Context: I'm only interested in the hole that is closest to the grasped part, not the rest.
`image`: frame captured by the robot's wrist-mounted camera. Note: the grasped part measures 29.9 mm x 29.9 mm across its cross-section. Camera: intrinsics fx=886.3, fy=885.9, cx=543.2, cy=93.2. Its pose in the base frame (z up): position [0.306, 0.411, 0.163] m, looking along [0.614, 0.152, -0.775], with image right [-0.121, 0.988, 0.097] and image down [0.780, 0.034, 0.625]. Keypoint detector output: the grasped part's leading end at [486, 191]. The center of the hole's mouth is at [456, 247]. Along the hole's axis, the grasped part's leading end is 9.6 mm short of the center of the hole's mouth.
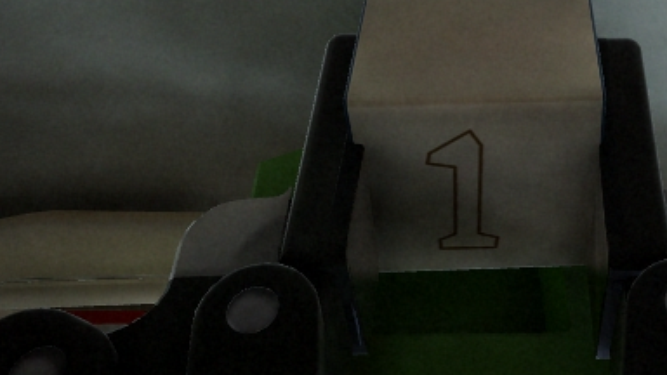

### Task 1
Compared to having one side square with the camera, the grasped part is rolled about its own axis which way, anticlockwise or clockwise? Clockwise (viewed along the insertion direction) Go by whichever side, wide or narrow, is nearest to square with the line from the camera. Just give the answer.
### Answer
clockwise
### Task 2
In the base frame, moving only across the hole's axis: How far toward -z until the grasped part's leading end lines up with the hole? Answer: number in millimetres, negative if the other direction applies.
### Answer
-2.2
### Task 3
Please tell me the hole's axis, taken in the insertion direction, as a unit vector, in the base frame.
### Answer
[1.00, 0.00, 0.00]
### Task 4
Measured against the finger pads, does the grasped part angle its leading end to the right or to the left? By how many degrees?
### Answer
right, 2°
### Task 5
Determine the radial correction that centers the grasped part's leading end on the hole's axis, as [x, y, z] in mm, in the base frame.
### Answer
[0.0, -3.8, 2.2]
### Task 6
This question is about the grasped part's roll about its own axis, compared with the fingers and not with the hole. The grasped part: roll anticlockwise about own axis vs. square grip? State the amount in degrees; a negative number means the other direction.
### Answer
0
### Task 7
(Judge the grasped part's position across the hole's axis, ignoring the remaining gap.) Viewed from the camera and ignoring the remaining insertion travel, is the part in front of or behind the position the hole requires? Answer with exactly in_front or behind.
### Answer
behind
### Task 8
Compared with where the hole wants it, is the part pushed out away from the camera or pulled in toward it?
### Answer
Pushed out
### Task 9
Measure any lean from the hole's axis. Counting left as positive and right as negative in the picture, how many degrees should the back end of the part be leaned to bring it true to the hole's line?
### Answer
-7°
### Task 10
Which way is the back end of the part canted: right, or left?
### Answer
It's canted left.
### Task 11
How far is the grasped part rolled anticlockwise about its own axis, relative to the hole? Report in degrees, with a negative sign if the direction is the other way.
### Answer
-3
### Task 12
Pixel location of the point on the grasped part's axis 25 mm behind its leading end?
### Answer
[478, 54]
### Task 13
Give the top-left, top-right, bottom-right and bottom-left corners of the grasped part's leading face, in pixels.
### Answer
[393, 127], [580, 122], [597, 268], [373, 275]
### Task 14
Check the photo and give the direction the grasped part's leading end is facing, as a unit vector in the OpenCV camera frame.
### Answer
[0.00, 0.78, 0.63]
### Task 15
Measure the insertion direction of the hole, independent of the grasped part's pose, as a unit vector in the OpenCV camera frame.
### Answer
[-0.12, 0.78, 0.61]
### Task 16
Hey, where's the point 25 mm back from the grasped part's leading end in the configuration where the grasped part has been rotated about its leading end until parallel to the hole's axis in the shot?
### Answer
[502, 54]
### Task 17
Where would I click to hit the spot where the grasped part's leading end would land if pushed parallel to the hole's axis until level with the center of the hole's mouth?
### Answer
[481, 236]
